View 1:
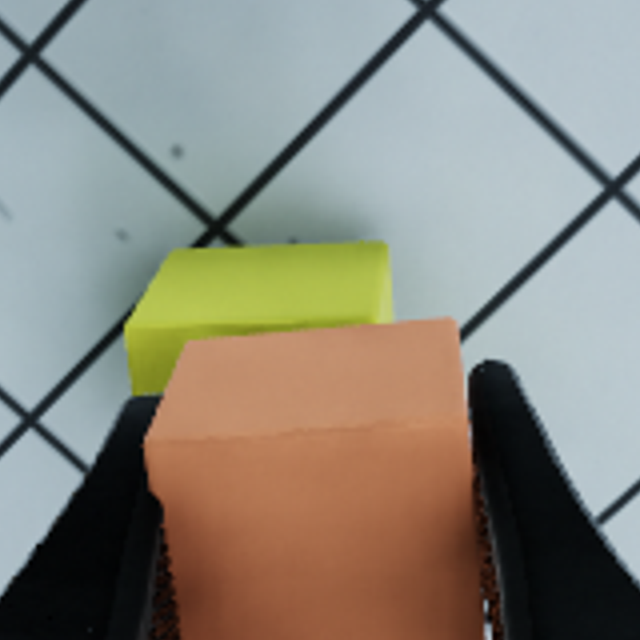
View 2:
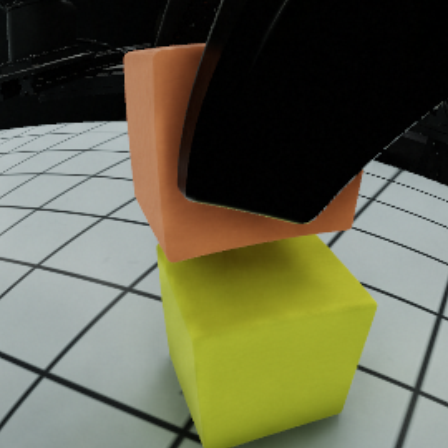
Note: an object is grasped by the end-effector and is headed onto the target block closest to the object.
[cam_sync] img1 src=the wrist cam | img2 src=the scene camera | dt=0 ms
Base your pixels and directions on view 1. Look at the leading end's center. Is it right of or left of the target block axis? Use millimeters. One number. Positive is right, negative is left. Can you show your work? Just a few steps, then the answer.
Leading end at [333, 449], target block at [258, 440]
Gap along the axis ≈ 7.8 mm
Pushed straight on, it lands at [338, 424]
Its miss has a component of 73.6 px right
Scale that way ≈ 7.49 px/mm
Offset = 73.6 / 7.49 = 9.8 mm
Answer: 9.8

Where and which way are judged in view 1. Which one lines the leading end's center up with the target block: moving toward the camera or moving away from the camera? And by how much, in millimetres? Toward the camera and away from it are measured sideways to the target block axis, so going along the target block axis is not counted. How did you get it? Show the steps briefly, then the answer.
View 1: leading end at [333, 449], target block at [258, 440]
View 2: leading end at [233, 208], target block at [259, 265]
Let g be the gap along the axis, d the offset away from view 1's camera, and s the offset to the right in view 1
s ≈ 9.8 mm
In view 1 it looks -1.8 mm out along the axis: 0.44 g + 0.9 d - 0.05 s = -1.8
In view 2 it looks 11.5 mm out along the axis: 0.84 g + 0.05 d + 0.54 s = 11.5
Solving: g = 7.7 mm, d = -5.2 mm
Answer: Away, 5.2 mm

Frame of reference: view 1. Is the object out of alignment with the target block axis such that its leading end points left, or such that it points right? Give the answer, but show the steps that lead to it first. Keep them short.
Leading end at [333, 449]
30 mm back along its center line: [321, 556]
If it were straight, that would be at [311, 564]
The difference has a component of 8.2 px right
At about 9.12 px/mm, that's 8.2 / 9.12 = 0.9 mm
Its back end leans asin(0.9 / 30) = 2° that way, so its leading end points left
Answer: Left

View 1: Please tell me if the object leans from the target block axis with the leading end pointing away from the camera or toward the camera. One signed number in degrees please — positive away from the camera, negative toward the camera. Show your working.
Leading end at [333, 449]
30 mm back along its center line: [321, 556]
If it were straight, that would be at [311, 564]
The difference has a component of 9.7 px toward the camera
At about 7.79 px/mm, that's 9.7 / 7.79 = 1.2 mm
Its back end leans asin(1.2 / 30) = 2° that way, so its leading end points away from the camera
Answer: 2
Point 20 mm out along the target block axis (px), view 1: [237, 509]
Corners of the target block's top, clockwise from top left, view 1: [120, 324], [378, 316], [392, 550], [148, 552]
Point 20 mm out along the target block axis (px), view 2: [270, 169]
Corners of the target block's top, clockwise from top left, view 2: [154, 241], [305, 219], [382, 304], [192, 342]
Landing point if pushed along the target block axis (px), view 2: [231, 240]

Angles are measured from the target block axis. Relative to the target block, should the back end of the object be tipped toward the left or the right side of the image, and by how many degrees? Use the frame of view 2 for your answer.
Toward the right side, 2 degrees

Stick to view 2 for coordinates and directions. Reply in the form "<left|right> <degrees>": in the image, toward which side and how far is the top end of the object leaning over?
left 2

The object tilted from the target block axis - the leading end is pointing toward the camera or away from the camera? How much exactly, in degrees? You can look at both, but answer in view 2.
Toward, 2°

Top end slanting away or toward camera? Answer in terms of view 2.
away
